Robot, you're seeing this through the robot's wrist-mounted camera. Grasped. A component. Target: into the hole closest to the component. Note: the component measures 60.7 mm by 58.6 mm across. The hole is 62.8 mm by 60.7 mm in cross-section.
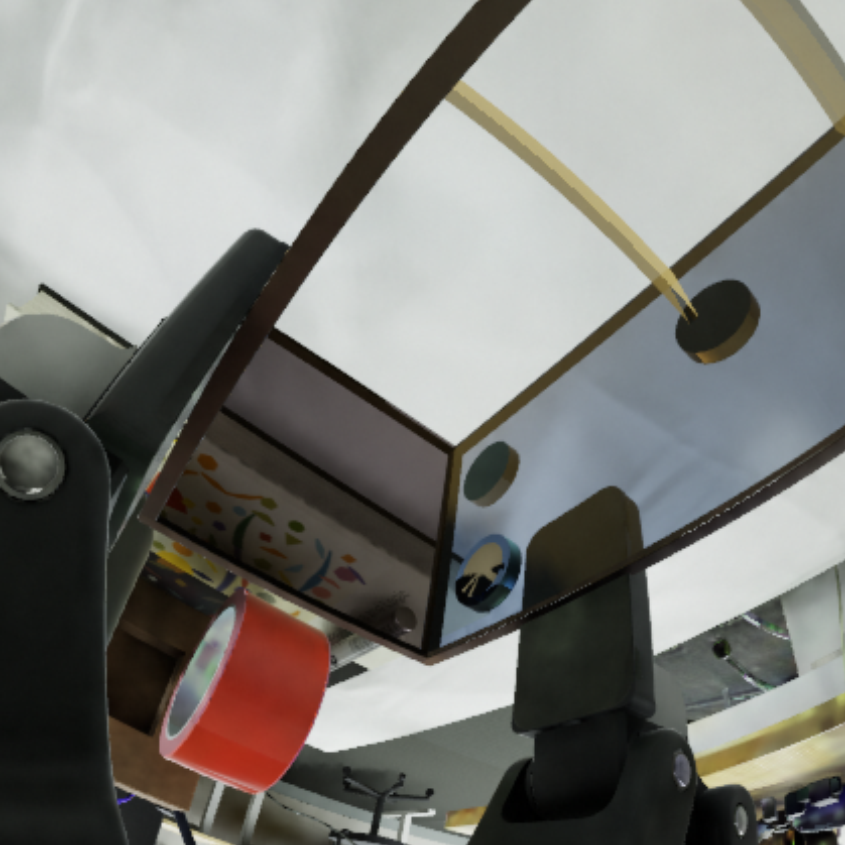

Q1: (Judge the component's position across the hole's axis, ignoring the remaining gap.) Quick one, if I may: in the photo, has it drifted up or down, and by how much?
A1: Down, 17.5 mm
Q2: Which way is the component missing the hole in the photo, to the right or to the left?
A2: It's missing it to the left.
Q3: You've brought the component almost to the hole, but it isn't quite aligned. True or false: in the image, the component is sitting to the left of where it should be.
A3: True
